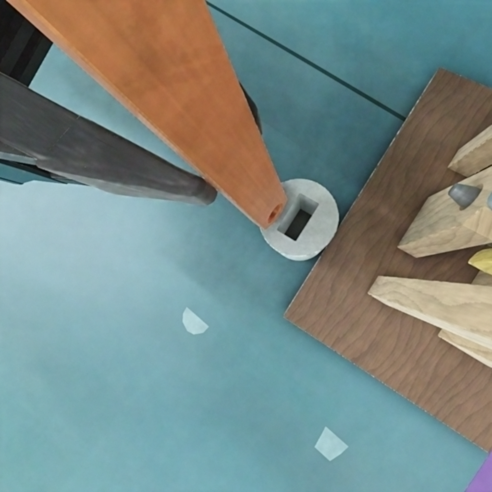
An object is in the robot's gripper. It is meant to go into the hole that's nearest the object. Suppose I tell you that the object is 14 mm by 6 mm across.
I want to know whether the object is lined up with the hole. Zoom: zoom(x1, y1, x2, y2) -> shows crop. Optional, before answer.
zoom(220, 130, 370, 280)
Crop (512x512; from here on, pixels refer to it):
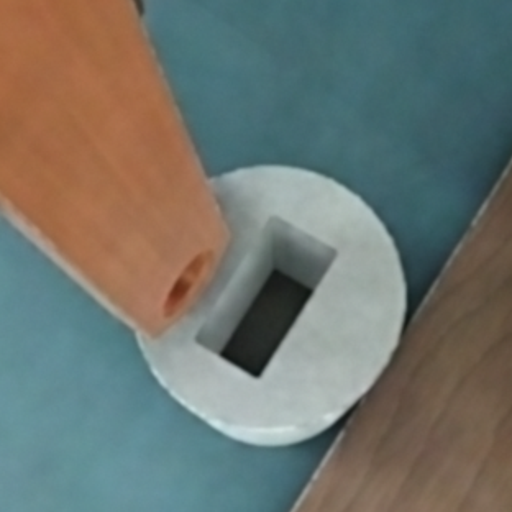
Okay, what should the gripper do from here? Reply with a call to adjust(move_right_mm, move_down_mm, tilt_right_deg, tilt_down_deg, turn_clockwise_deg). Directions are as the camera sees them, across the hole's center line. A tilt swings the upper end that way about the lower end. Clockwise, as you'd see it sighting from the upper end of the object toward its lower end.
adjust(9.7, 1.8, 4, 3, -4)
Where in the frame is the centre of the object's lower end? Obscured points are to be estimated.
(176, 283)
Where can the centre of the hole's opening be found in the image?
(265, 296)
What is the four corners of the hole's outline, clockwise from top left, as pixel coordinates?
(272, 213), (340, 251), (258, 380), (192, 340)
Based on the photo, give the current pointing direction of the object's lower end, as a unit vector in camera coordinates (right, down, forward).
[0.25, 0.13, 0.96]
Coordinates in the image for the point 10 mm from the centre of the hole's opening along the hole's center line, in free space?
(264, 279)
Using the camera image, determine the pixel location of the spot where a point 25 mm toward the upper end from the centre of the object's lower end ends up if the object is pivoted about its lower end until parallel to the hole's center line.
(147, 229)
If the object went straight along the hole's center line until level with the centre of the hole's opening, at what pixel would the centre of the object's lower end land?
(176, 283)
